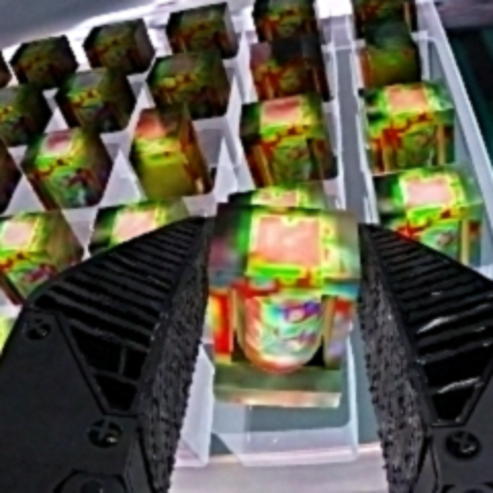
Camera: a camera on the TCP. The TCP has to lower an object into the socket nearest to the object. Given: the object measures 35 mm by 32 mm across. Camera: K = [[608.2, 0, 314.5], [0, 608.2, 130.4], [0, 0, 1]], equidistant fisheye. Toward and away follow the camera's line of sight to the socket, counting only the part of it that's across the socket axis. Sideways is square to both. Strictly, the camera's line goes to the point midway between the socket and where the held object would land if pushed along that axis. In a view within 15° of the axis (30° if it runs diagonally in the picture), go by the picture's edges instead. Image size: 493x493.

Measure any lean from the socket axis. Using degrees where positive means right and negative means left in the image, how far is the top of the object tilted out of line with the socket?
13°
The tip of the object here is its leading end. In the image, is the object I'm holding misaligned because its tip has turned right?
No
